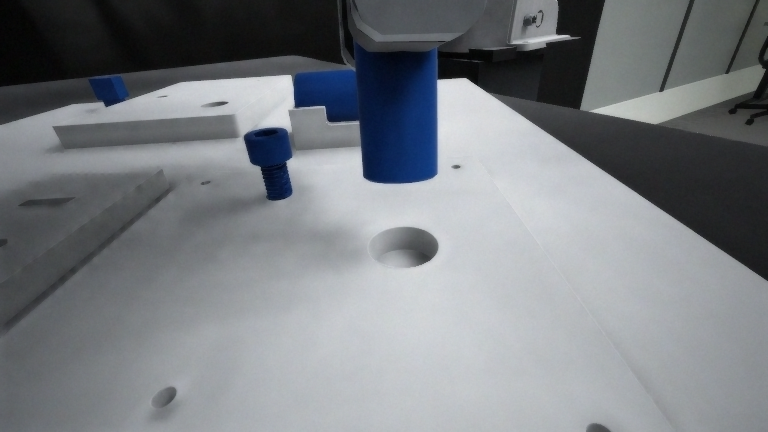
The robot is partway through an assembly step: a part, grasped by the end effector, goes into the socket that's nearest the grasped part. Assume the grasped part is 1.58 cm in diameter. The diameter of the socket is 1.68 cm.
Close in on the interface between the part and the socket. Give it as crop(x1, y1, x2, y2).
crop(240, 30, 560, 350)
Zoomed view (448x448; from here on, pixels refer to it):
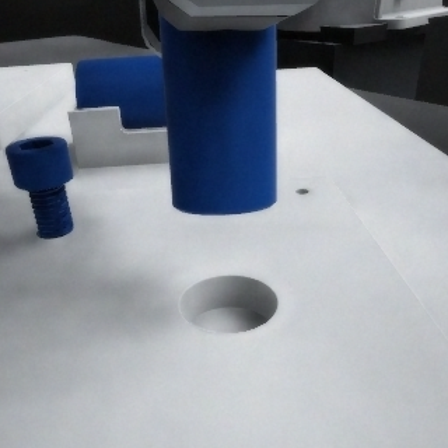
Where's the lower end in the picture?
(224, 204)
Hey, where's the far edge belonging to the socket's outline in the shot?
(227, 275)
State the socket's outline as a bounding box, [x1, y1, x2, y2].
[179, 275, 276, 332]
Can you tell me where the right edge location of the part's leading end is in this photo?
(276, 202)
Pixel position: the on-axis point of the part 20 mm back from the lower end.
(219, 63)
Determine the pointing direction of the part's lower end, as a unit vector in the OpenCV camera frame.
[0.05, 0.95, 0.30]
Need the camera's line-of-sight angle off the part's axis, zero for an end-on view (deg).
79 degrees
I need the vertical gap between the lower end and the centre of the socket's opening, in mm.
18 mm
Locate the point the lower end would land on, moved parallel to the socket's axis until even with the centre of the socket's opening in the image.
(228, 301)
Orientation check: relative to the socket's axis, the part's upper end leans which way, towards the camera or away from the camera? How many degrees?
Away, 13 degrees
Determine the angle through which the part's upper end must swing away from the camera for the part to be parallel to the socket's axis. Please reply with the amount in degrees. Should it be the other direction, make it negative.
-13
